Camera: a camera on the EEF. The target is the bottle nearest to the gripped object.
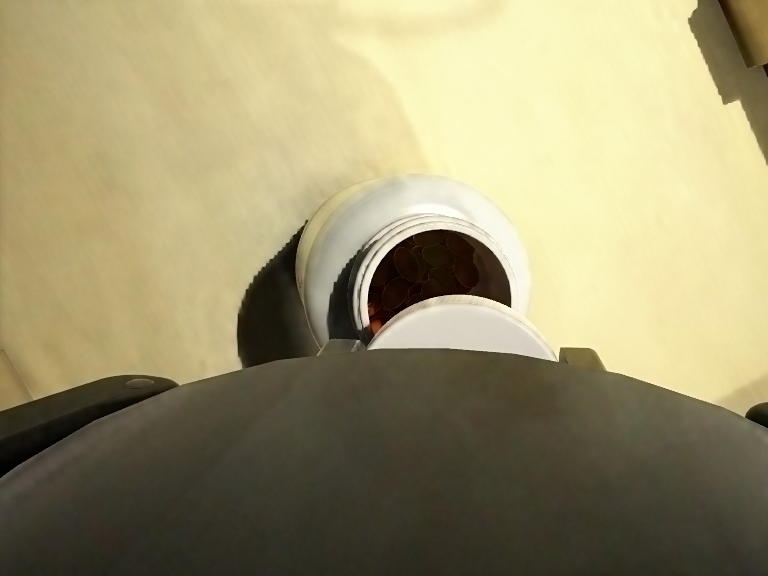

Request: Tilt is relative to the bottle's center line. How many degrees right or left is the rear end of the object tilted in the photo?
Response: 13° left.
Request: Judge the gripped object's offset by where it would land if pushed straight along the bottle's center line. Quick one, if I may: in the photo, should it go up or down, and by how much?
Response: Up, 15.9 mm
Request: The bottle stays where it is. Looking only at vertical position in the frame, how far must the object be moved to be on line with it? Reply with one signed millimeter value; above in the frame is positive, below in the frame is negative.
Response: +15.9 mm
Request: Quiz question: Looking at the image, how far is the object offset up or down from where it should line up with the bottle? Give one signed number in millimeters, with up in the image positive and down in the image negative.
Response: -15.9 mm
